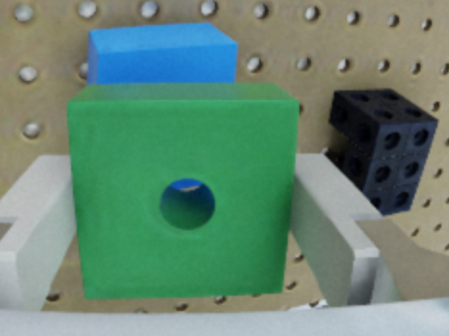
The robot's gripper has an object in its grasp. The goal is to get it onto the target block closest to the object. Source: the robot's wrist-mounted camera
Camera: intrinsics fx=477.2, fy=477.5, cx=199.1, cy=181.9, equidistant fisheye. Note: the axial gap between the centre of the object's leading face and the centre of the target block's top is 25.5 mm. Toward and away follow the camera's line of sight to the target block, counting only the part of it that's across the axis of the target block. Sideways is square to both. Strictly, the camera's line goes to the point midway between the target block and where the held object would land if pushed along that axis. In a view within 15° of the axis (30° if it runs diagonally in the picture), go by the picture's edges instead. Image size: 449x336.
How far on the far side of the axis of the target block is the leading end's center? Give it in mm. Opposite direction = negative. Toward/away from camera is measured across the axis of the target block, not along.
4.2
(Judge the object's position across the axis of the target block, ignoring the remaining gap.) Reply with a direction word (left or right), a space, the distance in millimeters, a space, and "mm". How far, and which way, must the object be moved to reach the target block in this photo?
right 2.1 mm
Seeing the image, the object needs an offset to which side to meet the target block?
The right
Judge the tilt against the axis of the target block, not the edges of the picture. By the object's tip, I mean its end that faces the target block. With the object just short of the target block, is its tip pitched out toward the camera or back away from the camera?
Back away from the camera
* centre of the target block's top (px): (163, 126)
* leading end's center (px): (182, 172)
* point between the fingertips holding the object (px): (182, 180)
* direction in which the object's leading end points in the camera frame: [-0.04, -0.34, 0.94]
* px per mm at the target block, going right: 2.7
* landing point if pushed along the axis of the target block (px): (163, 137)
